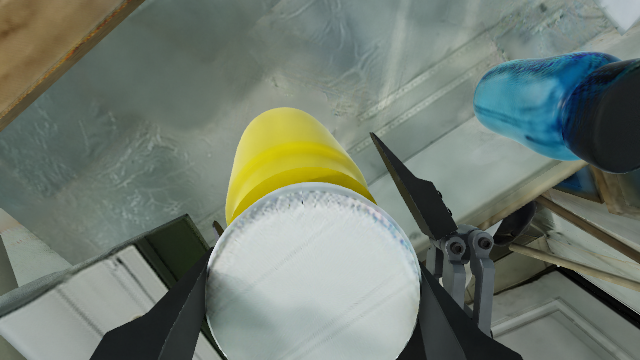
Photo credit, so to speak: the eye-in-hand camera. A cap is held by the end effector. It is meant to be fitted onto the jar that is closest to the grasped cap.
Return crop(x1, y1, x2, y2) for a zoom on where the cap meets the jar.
crop(150, 20, 490, 360)
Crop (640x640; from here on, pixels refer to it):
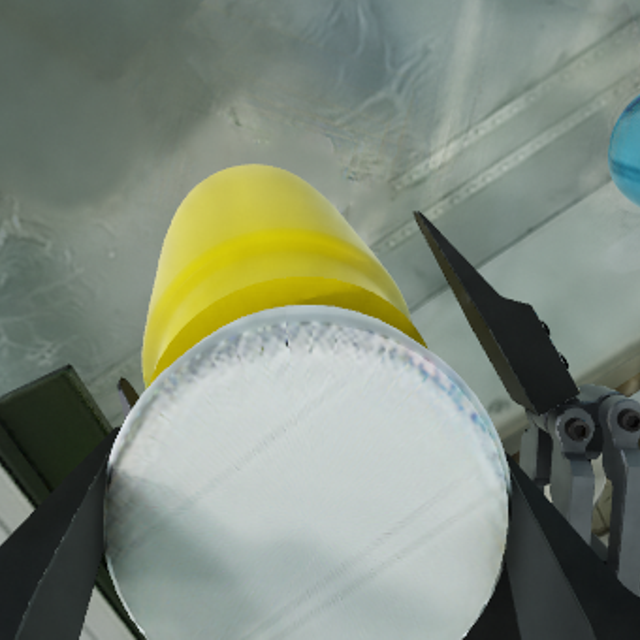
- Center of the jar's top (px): [297, 417]
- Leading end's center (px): [307, 475]
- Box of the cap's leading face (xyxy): [134, 304, 477, 636]
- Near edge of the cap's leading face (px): [266, 309]
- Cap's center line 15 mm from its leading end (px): [310, 514]
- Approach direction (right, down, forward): [-0.17, -0.34, 0.93]
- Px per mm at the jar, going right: 5.5
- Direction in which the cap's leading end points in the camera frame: [-0.04, -0.10, 0.99]
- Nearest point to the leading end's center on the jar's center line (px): [306, 452]
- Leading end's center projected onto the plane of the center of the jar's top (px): [298, 438]

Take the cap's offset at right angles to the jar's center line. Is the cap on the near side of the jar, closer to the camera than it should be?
No

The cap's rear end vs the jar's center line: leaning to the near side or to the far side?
Near side

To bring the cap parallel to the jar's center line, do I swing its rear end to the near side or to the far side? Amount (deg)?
Far side, 16°

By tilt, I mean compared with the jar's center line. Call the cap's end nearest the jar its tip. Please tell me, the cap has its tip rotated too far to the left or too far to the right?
Too far to the right.

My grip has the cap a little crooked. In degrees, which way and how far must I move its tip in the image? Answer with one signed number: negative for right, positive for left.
4°
